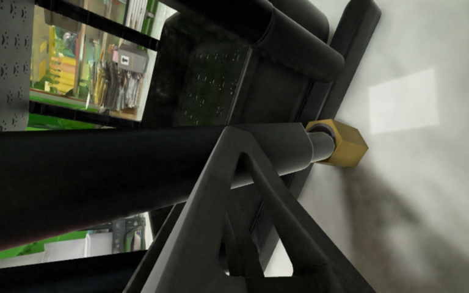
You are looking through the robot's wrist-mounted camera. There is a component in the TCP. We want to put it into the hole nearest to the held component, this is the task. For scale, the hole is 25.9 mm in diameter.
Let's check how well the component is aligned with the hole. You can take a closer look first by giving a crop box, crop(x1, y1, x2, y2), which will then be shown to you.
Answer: crop(250, 90, 370, 210)
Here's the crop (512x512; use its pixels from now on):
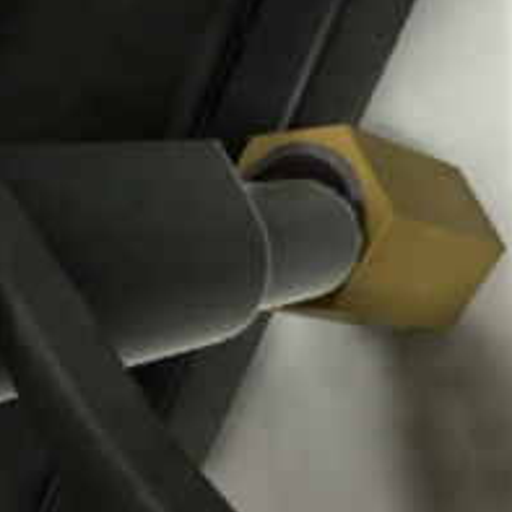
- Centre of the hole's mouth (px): (289, 218)
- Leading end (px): (303, 237)
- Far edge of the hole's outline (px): (236, 204)
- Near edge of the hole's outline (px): (348, 232)
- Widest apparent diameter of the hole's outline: 132 px
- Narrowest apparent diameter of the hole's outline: 113 px
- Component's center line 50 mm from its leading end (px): (124, 267)
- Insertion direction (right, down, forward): [0.83, 0.15, 0.54]
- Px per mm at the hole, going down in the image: 5.1
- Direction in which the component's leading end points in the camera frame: [0.79, -0.09, 0.60]
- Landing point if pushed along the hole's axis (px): (331, 244)
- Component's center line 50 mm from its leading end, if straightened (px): (109, 189)
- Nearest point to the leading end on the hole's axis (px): (262, 210)

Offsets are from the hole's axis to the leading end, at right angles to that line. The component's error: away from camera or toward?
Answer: Toward the camera.

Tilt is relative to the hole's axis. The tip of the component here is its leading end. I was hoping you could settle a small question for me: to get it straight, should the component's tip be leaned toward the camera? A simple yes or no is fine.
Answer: Yes
